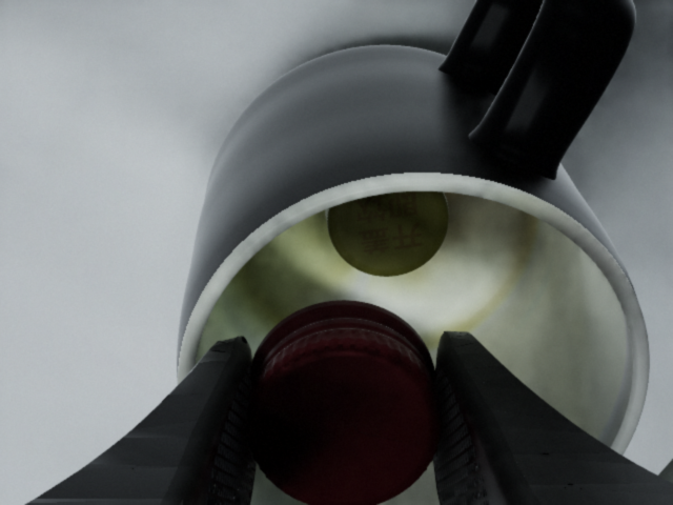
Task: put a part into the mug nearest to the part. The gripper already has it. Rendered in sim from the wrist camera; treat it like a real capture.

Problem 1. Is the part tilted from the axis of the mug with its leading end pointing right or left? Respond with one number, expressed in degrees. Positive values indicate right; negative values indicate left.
-1

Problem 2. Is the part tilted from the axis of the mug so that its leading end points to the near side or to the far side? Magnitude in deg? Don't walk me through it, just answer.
5° to the far side

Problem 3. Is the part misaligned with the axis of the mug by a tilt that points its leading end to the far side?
Yes

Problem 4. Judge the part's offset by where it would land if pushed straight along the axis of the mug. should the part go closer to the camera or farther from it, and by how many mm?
farther from the camera, 7 mm

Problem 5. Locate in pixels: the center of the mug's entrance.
(414, 400)

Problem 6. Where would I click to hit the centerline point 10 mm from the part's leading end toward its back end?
(344, 419)

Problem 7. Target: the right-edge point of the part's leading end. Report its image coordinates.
(435, 375)

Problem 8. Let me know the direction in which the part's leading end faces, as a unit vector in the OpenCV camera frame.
[-0.02, -0.33, 0.94]

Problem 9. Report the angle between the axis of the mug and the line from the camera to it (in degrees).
36

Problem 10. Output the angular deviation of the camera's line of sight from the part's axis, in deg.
30

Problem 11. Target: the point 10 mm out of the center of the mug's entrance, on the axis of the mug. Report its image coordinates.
(420, 437)

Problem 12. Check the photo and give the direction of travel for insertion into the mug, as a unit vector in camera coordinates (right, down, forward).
[-0.01, -0.42, 0.91]

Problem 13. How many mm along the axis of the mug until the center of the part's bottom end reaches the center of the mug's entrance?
4 mm

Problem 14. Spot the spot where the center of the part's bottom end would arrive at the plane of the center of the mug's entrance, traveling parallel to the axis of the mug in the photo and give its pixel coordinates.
(341, 373)

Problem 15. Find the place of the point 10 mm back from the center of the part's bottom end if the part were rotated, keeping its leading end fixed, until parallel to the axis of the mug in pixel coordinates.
(343, 424)

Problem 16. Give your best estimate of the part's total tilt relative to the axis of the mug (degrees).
5
